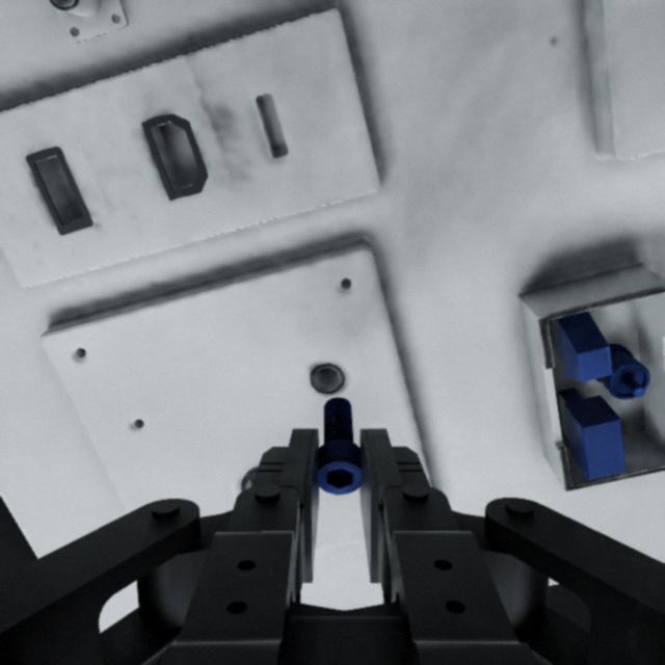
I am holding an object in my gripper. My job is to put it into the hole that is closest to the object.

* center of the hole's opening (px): [327, 378]
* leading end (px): [337, 406]
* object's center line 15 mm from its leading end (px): [338, 442]
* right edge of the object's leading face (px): [351, 406]
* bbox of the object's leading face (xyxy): [323, 396, 351, 416]
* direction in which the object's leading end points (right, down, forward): [-0.02, -0.56, 0.83]
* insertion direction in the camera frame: [0.00, -0.38, 0.93]
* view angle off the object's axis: 41.1°
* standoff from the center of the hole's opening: 22.0 mm
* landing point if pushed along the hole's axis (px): [337, 373]
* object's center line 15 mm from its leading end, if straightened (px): [337, 433]
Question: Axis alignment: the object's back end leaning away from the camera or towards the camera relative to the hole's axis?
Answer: away
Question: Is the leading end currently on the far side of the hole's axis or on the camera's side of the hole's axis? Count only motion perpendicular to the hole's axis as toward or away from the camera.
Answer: camera's side
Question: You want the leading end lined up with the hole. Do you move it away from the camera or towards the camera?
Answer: away
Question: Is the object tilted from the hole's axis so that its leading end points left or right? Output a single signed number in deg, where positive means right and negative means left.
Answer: -1.2
